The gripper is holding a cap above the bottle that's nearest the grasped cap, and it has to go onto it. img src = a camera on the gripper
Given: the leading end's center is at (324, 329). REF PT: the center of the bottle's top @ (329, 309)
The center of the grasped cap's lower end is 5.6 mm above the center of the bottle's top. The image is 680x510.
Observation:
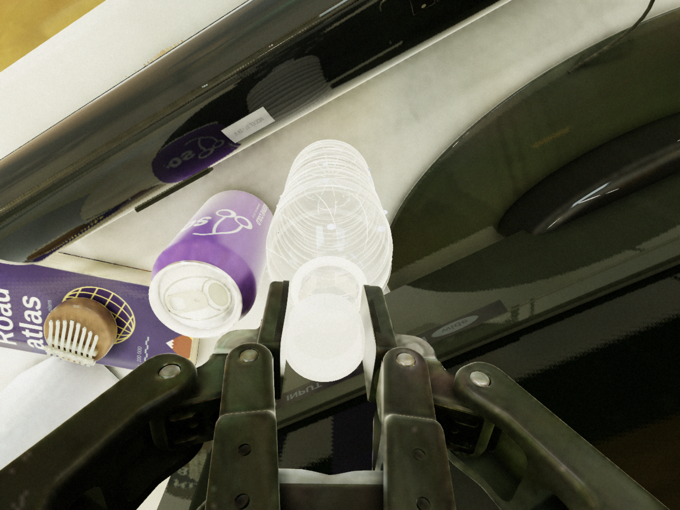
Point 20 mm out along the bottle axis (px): (329, 344)
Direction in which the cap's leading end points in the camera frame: [-0.05, -0.27, 0.96]
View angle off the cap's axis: 26°
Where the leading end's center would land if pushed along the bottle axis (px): (324, 319)
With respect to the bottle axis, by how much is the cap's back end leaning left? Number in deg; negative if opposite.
-1
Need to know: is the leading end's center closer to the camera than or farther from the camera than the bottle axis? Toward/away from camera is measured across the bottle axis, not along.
Farther
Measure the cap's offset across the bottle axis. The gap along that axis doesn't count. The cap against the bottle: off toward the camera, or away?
away
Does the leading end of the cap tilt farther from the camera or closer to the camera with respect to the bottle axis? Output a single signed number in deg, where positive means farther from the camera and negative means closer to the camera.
12
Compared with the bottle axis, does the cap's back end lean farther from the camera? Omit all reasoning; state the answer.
No
